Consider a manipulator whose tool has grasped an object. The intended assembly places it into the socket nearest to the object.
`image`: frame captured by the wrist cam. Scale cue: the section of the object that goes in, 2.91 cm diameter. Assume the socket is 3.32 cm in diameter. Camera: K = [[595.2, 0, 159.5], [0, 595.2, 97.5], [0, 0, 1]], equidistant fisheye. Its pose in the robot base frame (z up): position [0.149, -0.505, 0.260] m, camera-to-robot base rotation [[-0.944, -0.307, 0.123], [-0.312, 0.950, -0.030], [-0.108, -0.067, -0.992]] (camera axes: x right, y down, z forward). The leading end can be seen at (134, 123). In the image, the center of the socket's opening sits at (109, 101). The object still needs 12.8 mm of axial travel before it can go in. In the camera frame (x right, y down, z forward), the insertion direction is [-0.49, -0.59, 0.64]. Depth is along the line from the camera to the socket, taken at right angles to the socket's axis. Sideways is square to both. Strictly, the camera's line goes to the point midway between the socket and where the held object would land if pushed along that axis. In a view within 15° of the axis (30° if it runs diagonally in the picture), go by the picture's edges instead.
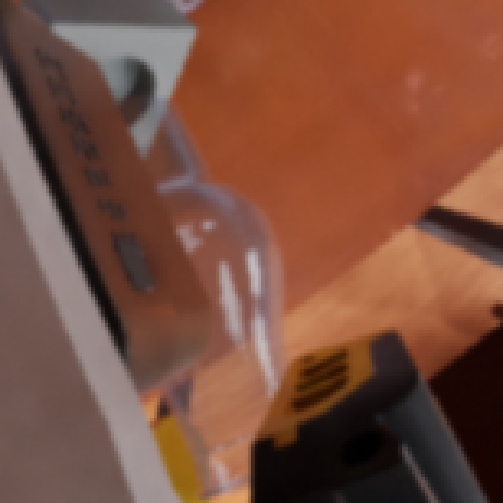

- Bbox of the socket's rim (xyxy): [60, 56, 154, 142]
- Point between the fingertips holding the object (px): (244, 403)
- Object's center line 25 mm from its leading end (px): (159, 193)
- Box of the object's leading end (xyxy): [89, 92, 178, 150]
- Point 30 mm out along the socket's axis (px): (156, 164)
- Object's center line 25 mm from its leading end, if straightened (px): (176, 179)
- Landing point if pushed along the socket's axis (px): (115, 98)
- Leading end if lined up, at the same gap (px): (127, 126)
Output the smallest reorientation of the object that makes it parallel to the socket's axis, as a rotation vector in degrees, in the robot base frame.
[8, -2, 13]
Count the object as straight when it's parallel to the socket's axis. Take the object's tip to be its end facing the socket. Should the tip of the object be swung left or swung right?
It should be swung left.
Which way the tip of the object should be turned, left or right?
It should be turned to the left.
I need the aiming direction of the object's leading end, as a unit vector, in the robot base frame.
[0.59, -0.64, -0.49]
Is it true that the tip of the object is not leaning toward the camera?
No
